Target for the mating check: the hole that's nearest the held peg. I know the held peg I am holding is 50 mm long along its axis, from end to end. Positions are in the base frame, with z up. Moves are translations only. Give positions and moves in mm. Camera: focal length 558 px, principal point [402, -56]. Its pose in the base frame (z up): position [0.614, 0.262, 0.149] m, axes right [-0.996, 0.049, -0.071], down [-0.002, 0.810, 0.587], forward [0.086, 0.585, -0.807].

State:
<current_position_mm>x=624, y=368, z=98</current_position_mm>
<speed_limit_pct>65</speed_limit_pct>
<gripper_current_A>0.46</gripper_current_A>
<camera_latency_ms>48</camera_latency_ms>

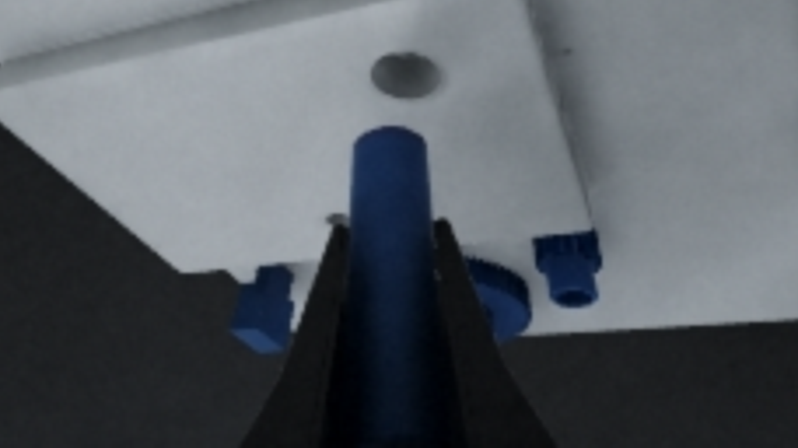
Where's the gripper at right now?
x=624, y=368, z=98
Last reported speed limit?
65%
